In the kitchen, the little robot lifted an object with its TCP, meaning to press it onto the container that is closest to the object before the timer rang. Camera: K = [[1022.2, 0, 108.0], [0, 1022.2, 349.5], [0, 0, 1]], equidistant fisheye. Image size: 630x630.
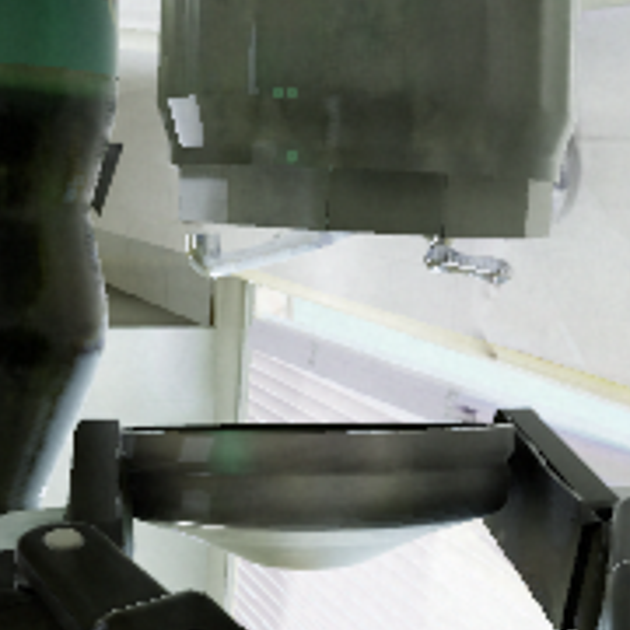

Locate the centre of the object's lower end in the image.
(309, 426)
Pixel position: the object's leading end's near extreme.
(299, 433)
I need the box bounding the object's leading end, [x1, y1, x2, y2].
[106, 421, 513, 433]
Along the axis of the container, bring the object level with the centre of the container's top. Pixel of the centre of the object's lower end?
(321, 225)
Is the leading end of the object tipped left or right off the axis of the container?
Left
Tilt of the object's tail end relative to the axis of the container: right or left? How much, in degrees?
Right, 5°
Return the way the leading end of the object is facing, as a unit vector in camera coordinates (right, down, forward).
[-0.01, -1.00, 0.05]
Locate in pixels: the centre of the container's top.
(362, 226)
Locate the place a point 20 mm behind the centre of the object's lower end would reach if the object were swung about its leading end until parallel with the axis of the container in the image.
(300, 539)
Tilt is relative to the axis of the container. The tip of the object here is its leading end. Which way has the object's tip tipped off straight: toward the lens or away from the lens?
Away from the lens, by 13°.
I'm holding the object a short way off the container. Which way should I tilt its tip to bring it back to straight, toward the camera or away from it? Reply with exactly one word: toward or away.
toward
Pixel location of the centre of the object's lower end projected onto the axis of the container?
(349, 424)
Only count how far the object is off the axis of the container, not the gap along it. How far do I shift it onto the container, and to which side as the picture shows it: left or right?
7 mm to the right
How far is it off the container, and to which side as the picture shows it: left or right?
7 mm to the left
